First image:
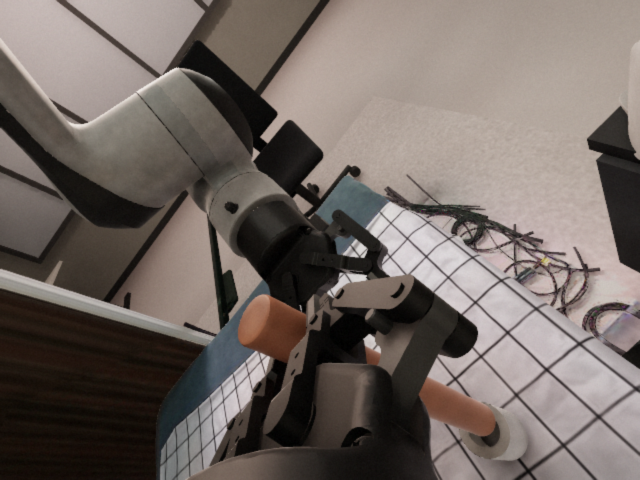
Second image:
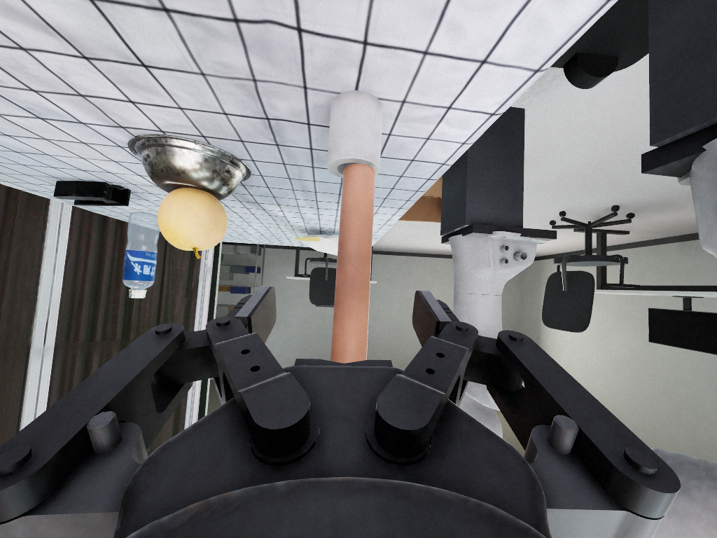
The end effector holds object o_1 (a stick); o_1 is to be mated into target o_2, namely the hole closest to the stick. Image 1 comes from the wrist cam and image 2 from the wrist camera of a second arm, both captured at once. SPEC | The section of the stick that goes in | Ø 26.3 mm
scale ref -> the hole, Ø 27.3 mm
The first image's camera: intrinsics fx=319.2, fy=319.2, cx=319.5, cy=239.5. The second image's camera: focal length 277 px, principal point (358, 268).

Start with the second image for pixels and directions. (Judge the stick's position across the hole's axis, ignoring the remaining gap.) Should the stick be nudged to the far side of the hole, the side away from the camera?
Yes
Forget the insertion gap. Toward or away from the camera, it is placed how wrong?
Too much toward the camera
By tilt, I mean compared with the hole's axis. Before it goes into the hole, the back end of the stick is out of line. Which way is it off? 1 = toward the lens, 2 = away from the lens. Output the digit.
1
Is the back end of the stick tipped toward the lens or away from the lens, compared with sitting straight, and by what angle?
Toward the lens, 6°
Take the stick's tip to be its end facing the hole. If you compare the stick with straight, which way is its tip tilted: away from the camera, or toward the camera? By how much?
Away from the camera, 6 degrees
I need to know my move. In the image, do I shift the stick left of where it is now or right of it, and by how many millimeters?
Left of it, 5.0 mm
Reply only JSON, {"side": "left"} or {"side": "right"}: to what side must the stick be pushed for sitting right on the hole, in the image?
{"side": "left"}
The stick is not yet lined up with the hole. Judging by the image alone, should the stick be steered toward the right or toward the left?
Toward the left
